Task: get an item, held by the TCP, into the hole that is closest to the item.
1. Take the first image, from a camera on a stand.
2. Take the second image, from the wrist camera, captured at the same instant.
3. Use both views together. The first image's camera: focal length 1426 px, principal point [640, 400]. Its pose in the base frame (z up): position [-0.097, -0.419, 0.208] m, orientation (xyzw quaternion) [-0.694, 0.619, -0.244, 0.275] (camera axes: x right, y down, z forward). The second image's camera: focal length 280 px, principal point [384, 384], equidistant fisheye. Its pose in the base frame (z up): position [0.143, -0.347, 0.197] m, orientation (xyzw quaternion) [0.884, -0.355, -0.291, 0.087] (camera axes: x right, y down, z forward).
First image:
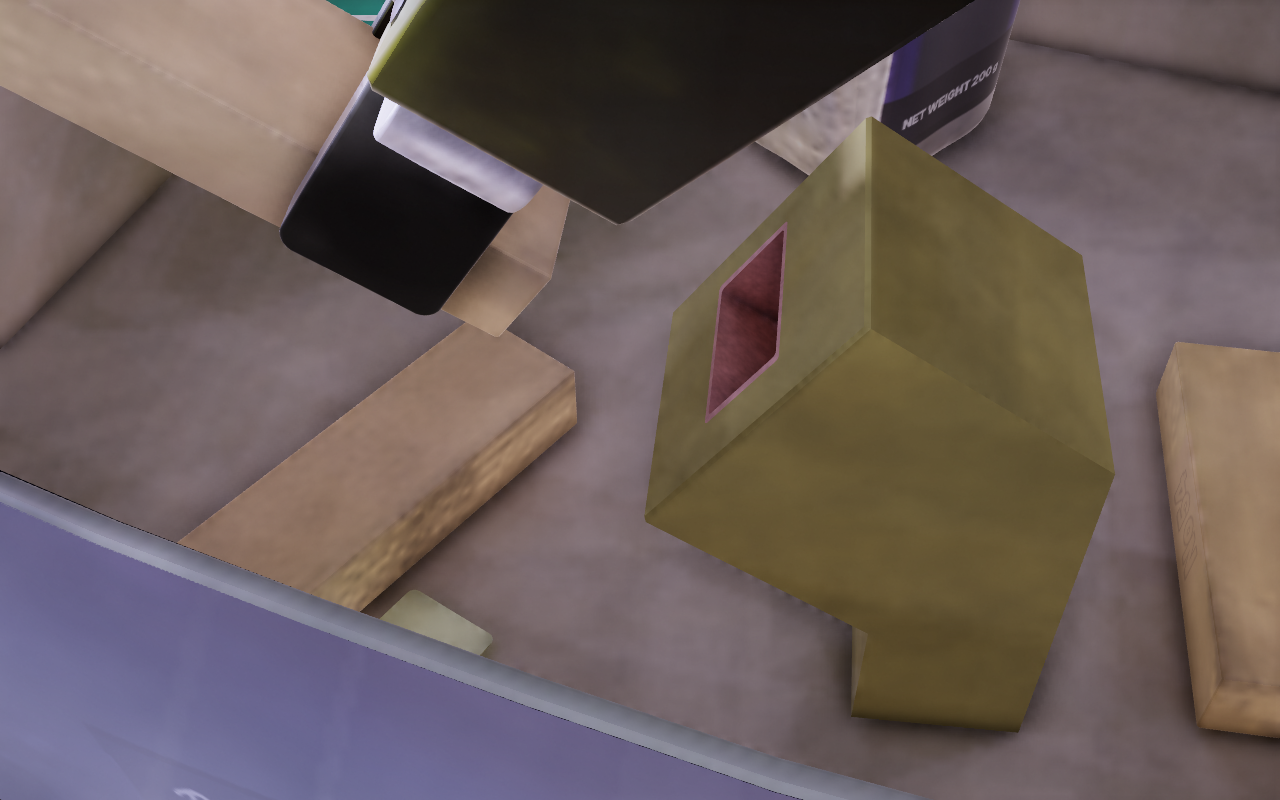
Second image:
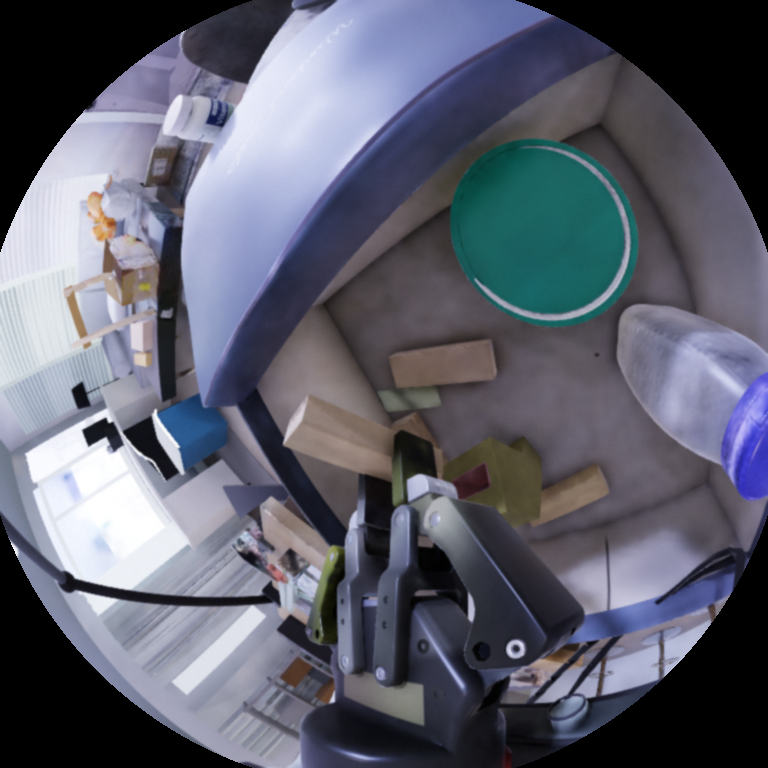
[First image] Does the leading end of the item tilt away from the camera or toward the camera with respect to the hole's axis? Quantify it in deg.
0°

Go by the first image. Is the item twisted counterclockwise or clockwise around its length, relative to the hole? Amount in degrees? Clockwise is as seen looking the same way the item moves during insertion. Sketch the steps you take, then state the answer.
Across its leading end, its midline runs from [515, 272] to [569, 210]
Matched to the hole, that would run from [515, 274] to [569, 207]
So it's rolled about 4° clockwise
Final answer: 4° clockwise

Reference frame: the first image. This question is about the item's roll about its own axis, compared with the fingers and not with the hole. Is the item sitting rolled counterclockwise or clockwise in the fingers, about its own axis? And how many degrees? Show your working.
Across its leading end, its midline runs from [515, 272] to [569, 210]
Square in the fingers, that would run from [514, 275] to [569, 206]
So it's rolled about 6° clockwise
Final answer: 6° clockwise

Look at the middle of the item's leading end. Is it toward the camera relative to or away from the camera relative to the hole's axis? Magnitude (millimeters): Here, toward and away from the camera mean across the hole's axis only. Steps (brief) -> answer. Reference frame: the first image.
The first image: leading end at [541, 241], hole at [746, 320]
The second image: leading end at [426, 470], hole at [470, 483]
Let g be the gap along the axis, d the offset away from the first image's camera, and s the offset downward in the first image
s ≈ 4.6 mm
In the first image it looks 28.8 mm out along the axis: 0.93 g + 0.37 d = 28.8
In the second image it looks 0.5 mm across the axis (down is positive): -0.97 d - 0.25 s = 0.5
Solving: g = 31.6 mm, d = -1.7 mm
Final answer: 1.7 mm toward

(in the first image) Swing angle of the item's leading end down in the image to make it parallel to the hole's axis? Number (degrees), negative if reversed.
1

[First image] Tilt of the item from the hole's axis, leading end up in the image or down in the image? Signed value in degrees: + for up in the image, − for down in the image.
1

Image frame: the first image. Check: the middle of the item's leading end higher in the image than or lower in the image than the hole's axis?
lower

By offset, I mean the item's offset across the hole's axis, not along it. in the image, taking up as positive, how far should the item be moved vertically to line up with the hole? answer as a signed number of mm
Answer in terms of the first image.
+4.6 mm
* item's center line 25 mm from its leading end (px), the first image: [372, 150]
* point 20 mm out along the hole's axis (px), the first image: [629, 252]
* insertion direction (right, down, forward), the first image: [0.83, 0.45, 0.34]
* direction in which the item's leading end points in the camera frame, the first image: [0.84, 0.43, 0.34]
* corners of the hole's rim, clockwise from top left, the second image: [453, 480], [484, 462], [489, 486], [456, 502]
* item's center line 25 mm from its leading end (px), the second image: [389, 457]
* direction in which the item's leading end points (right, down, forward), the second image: [0.83, 0.41, 0.39]
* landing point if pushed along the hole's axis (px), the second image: [464, 482]
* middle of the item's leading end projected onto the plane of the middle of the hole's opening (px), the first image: [734, 350]
